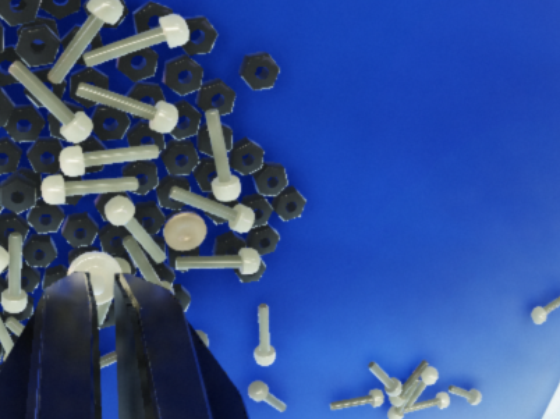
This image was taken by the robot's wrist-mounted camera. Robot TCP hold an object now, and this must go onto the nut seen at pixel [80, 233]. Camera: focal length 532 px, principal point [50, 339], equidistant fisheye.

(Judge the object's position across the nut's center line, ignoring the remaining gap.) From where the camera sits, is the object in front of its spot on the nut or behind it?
behind
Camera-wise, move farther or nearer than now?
Nearer
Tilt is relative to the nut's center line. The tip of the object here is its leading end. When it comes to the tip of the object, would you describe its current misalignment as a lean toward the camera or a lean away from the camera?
Away
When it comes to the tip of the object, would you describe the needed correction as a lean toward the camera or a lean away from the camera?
Toward
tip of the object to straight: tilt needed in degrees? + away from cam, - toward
-13°
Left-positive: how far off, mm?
-1.9 mm
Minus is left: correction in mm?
-1.9 mm
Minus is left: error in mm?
1.9 mm
